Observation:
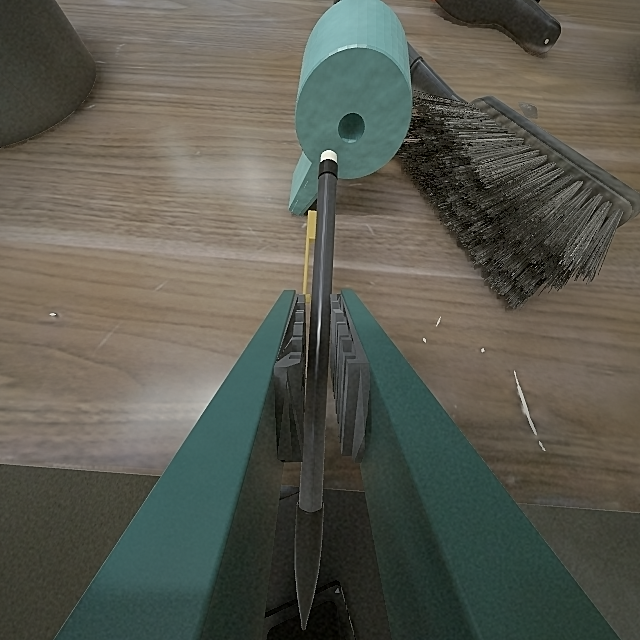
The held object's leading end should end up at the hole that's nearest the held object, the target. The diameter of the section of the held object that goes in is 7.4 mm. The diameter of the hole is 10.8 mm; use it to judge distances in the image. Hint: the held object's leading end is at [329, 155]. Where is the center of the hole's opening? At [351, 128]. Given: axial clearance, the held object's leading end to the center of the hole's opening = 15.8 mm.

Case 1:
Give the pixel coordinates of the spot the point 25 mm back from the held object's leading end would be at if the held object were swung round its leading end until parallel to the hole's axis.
[324, 207]

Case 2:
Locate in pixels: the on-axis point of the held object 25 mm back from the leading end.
[325, 215]

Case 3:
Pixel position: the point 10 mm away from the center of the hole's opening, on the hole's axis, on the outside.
[350, 146]

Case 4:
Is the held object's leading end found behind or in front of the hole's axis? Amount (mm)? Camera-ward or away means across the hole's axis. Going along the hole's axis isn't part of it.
In front, 0.3 mm

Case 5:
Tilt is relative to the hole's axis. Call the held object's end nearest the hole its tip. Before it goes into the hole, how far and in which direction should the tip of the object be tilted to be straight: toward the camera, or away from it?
9° away from the camera

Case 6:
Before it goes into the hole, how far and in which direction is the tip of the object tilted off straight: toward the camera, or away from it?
9° toward the camera

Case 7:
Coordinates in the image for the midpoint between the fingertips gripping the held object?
[318, 323]

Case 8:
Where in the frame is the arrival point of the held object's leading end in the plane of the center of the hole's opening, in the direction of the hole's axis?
[331, 127]

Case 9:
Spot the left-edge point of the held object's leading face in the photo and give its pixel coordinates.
[320, 155]

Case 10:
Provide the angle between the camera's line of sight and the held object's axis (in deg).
45°
